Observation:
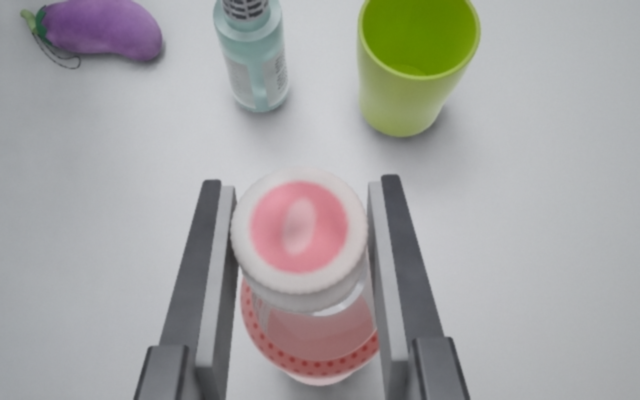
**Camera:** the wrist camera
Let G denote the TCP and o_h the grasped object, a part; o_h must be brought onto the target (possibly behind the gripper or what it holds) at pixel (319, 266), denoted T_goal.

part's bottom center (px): (302, 251)
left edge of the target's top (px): (269, 266)
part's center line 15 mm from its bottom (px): (299, 230)
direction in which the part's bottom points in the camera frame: [0.01, 0.39, 0.92]
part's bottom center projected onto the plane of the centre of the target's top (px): (305, 284)

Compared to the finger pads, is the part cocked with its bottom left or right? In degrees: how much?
0°

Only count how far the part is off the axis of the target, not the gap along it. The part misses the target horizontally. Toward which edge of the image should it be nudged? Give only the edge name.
right

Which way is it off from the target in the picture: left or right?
Left

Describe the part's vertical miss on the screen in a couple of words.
Too far down

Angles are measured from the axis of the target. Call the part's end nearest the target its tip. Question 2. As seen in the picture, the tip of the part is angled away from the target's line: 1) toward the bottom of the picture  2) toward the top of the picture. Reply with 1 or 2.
1

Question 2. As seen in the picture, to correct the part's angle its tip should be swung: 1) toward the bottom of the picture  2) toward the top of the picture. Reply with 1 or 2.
2
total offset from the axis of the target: 6.8 mm
